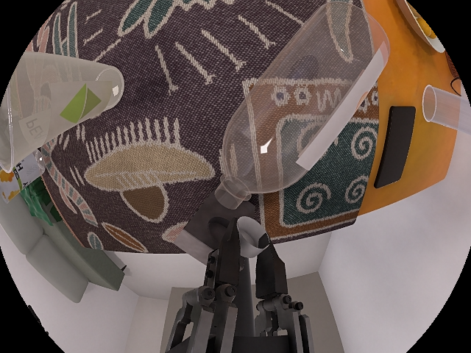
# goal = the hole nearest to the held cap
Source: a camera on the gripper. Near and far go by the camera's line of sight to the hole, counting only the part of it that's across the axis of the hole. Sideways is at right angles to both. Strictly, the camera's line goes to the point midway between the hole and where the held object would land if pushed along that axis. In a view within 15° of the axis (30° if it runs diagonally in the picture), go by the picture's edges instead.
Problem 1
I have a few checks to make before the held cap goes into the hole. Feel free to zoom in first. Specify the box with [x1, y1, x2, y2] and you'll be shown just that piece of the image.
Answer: [200, 190, 320, 310]
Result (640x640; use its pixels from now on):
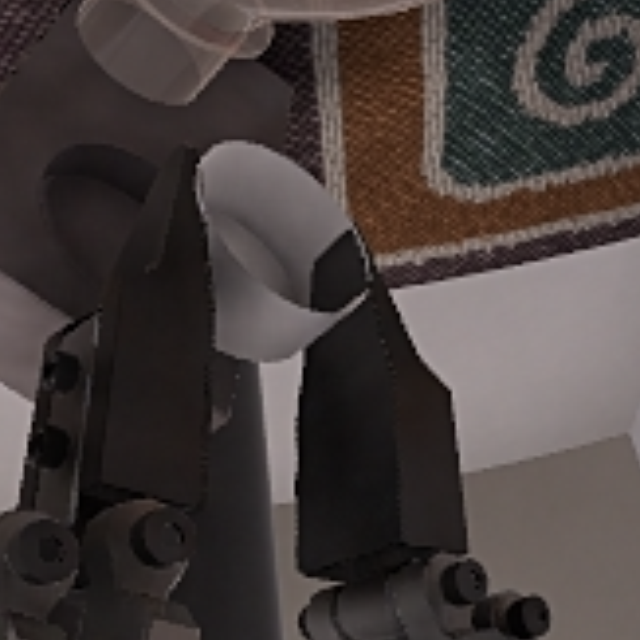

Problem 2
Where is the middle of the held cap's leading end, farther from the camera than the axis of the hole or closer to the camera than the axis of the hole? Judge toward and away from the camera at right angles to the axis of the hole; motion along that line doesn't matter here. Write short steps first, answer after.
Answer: Leading end at (226, 280), hole at (135, 226)
Gap along the axis ≈ 7.0 mm
Pushed straight in, it lands at (200, 302)
Its miss has a component of 8.0 px closer to the camera
Scale that way ≈ 3.81 px/mm
Offset = 8.0 / 3.81 = 2.1 mm
=> Closer

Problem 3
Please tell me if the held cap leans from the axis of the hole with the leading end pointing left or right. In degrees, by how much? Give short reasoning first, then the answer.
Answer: Leading end at (226, 280)
10 mm back along its center line: (265, 244)
If it were straight, that would be at (265, 244)
The difference has a component of 0.1 px right
At about 6.49 px/mm, that's 0.1 / 6.49 = 0.0 mm
Its back end leans asin(0.0 / 10) = 0° that way
=> 0 deg

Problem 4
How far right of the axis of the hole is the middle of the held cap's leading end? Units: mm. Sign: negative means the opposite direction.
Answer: 16.6
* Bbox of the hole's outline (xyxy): [40, 143, 221, 316]
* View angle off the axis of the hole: 51 deg
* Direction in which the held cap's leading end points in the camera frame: [-0.57, 0.73, 0.36]
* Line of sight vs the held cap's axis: 54 deg
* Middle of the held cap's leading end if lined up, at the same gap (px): (158, 202)
